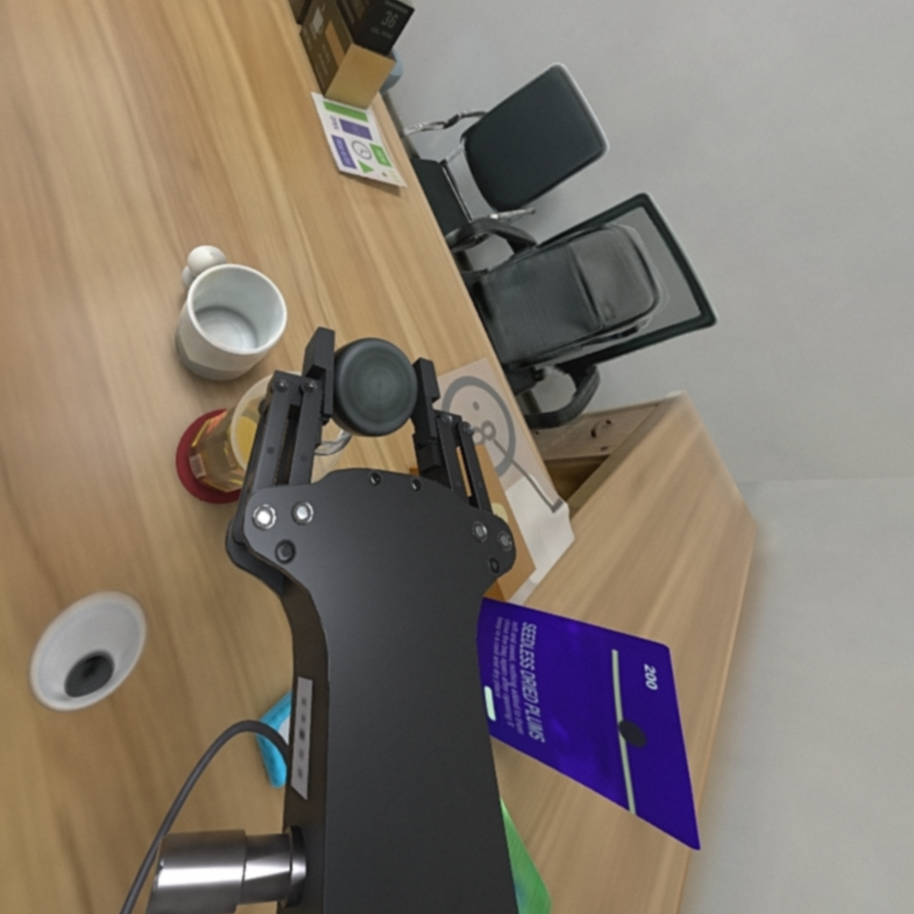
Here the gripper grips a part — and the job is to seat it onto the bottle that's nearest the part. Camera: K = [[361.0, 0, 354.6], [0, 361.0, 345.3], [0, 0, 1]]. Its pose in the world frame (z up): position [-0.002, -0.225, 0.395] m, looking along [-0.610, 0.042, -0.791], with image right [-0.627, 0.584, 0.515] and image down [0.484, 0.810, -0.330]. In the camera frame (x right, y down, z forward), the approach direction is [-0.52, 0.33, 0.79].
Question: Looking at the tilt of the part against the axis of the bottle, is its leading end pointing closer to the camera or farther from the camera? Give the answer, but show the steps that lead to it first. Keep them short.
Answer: If it were straight, the part would be seen about 36° from end-on
It's seen about 28° from end-on
Its rear end leans 36 - 28 = 8° closer to the camera, so its leading end points farther from the camera
=> farther
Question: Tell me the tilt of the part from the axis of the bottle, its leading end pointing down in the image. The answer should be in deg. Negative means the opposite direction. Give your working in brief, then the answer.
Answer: Leading end at [365, 387]
10 mm back along its center line: [376, 385]
If it were straight, that would be at [378, 382]
The difference has a component of 2.7 px down in the image
At about 2.45 px/mm, that's 2.7 / 2.45 = 1.1 mm
Its rear end leans asin(1.1 / 10) = 6° that way, so its leading end points up in the image
=> -6
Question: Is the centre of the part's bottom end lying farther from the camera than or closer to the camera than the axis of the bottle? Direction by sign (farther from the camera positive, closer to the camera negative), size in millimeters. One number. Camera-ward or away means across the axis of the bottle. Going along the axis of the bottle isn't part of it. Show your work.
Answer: Leading end at [365, 387], bottle at [329, 409]
Gap along the axis ≈ 37.2 mm
Pushed straight on, it lands at [326, 405]
Its miss has a component of 1.4 px closer to the camera
Scale that way ≈ 1.7 px/mm
Offset = 1.4 / 1.7 = 0.8 mm
=> -0.8
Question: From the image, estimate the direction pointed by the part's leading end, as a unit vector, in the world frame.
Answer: [-0.16, -0.07, -0.98]
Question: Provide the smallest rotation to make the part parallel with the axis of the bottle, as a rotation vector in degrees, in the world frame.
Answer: [4, -9, 0]
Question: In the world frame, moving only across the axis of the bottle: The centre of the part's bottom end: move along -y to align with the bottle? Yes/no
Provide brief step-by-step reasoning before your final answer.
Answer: Move down in the image ≈ 2.9 mm, along [0.27, 0.96, 0.00]
Move farther from the camera ≈ 0.8 mm, along [-0.96, 0.27, 0.00]
y: 2.9 × 0.96 + 0.8 × 0.27 = 3.0 mm
=> no
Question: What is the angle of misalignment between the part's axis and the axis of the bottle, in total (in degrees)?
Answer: 10°
